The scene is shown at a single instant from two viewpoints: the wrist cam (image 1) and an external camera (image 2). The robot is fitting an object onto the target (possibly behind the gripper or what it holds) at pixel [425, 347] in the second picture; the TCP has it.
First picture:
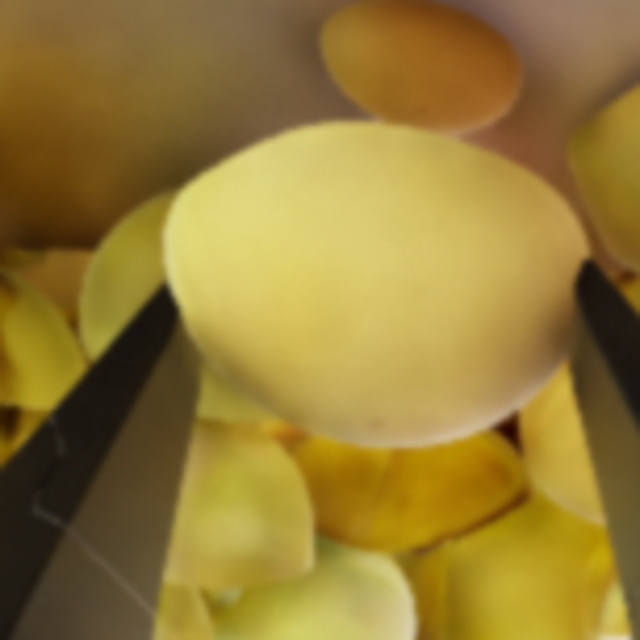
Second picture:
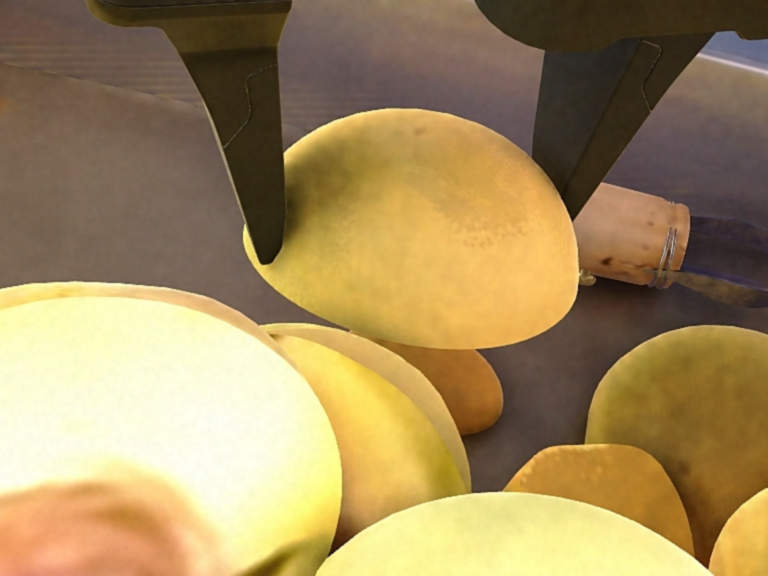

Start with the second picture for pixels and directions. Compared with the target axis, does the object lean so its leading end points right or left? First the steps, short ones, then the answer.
Leading end at [410, 255]
20 mm back along its center line: [423, 174]
If it were straight, that would be at [428, 182]
The difference has a component of 6.7 px left
At about 5.07 px/mm, that's 6.7 / 5.07 = 1.3 mm
Its tail end leans asin(1.3 / 20) = 4° that way, so its leading end points right
So: Right
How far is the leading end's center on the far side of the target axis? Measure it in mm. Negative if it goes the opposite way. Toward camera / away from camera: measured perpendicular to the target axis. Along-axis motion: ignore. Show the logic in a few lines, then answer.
The second picture: leading end at [410, 255], target at [425, 347]
The first picture: leading end at [381, 264], target at [426, 112]
Let g be the gap along the axis, d the offset away from the second picture's camera, and s the offset to the right in the second picture
s ≈ -8.2 mm
In the second picture it looks 17.5 mm out along the axis: 0.69 g + 0.73 d + 0.01 s = 17.5
In the first picture it looks 23.7 mm out along the axis: 0.78 g - 0.54 d + 0.31 s = 23.7
Solving: g = 30.4 mm, d = -4.7 mm
So: -4.7
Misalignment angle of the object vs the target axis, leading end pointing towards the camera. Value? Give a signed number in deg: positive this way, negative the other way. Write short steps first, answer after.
If it were straight, the object would be seen about 47° from end-on
It's seen about 54° from end-on
Its tail end leans 54 - 47 = 7° farther from the camera, so its leading end points closer to the camera
So: 7
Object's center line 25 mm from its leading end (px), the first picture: [387, 401]
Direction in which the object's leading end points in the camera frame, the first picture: [-0.03, -0.69, 0.73]
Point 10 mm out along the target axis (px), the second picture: [433, 317]
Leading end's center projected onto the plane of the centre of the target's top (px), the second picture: [386, 352]
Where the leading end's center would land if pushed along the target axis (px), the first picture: [374, 116]
